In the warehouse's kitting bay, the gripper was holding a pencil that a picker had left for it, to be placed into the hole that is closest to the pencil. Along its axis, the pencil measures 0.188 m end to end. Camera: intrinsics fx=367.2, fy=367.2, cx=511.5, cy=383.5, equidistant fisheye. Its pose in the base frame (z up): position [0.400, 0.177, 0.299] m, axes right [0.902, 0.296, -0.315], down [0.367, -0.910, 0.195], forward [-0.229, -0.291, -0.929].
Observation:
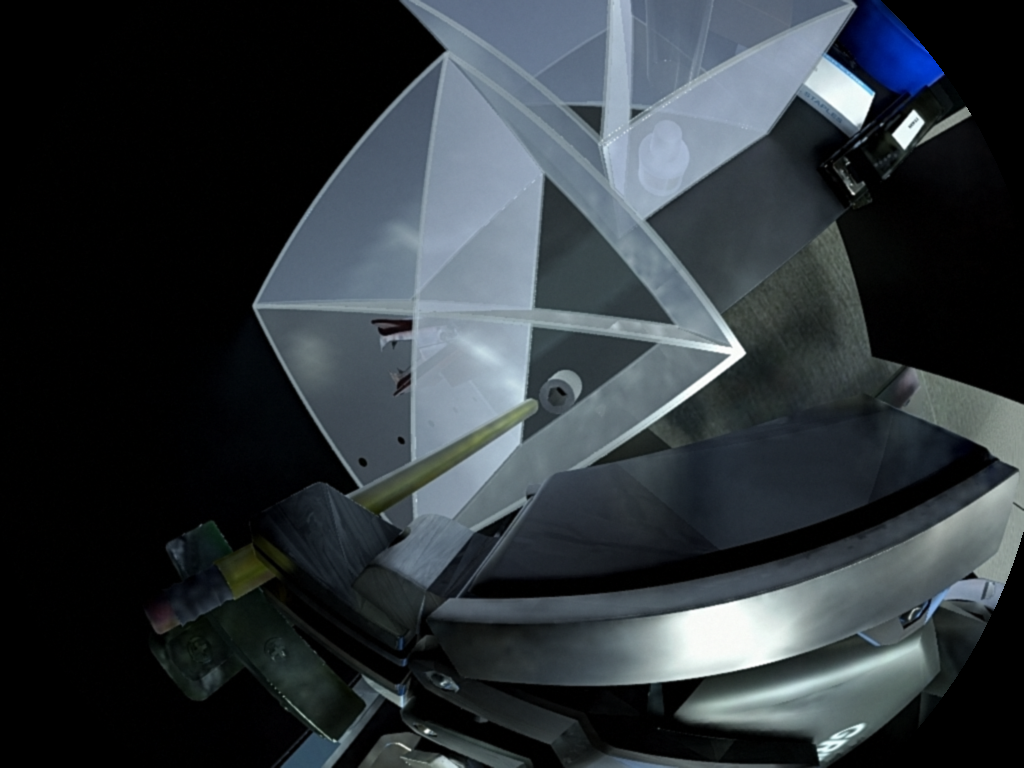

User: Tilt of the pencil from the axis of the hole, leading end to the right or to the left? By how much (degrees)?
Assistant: 6° right

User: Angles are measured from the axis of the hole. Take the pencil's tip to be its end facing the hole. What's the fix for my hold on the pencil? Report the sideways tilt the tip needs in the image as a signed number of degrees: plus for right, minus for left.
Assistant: -6°

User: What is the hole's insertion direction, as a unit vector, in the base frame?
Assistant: [0.00, 0.00, -1.00]

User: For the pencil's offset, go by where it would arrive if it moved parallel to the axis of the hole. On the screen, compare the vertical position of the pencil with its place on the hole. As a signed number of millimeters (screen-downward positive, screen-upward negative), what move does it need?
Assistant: +5.0 mm

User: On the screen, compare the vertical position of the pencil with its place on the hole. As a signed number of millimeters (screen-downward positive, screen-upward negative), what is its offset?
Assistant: -5.0 mm

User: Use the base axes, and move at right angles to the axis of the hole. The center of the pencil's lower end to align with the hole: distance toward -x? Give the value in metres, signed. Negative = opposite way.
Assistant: -0.0045

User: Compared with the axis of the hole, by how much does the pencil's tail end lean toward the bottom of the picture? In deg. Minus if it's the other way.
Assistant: -2

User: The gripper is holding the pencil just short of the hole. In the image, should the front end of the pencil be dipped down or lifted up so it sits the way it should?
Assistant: up

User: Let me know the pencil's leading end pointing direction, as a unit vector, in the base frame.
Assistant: [0.10, 0.00, -0.99]

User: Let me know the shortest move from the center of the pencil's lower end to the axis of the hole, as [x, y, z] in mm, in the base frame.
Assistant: [4.5, -3.8, 0.0]
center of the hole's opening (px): (556, 396)
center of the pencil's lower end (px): (539, 401)
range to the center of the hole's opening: 23.2 cm
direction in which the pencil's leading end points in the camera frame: [0.40, -0.16, 0.90]
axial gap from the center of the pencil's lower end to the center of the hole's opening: 0.0330 m
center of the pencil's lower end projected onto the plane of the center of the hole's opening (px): (551, 388)
